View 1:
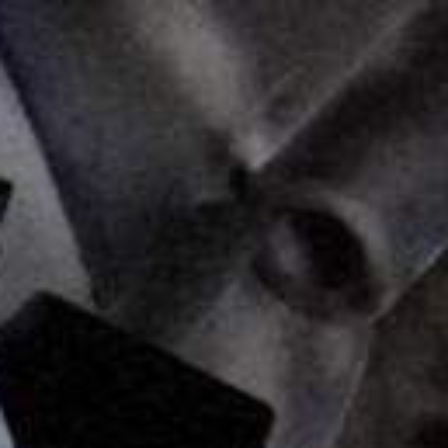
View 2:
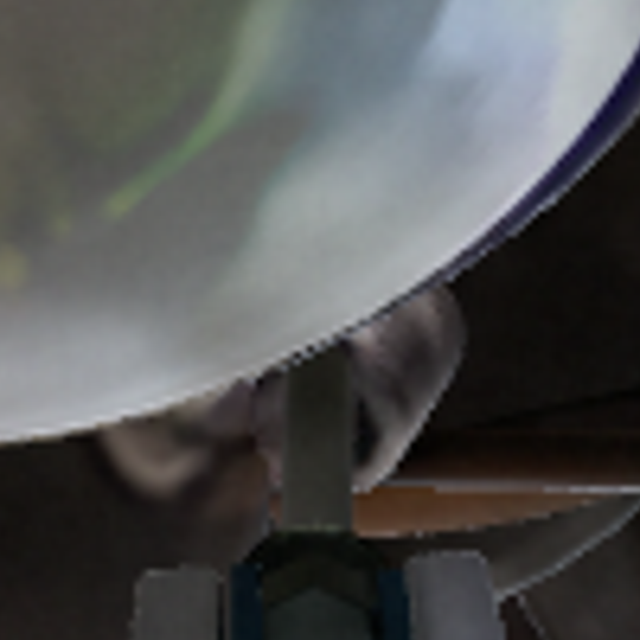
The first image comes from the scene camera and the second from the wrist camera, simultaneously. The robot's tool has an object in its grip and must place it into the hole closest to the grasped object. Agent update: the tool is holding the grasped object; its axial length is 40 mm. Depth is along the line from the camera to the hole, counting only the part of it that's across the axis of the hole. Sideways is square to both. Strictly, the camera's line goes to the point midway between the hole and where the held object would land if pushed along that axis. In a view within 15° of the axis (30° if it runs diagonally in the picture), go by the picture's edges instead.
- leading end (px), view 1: (224, 230)
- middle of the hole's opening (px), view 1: (310, 251)
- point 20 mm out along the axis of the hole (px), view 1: (167, 396)
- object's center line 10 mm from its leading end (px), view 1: (178, 288)
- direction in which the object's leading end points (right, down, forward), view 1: [0.34, -0.50, 0.80]
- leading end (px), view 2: (318, 368)
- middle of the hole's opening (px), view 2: (325, 420)
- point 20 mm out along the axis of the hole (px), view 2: (265, 507)
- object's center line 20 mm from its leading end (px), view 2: (317, 490)
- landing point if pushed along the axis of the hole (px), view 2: (327, 357)
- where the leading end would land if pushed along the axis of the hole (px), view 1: (246, 208)
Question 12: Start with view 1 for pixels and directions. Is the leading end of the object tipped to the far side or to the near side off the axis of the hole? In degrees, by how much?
far side, 16°
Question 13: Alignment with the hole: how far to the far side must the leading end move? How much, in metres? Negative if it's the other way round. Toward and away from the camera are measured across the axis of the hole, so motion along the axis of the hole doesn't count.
-0.002
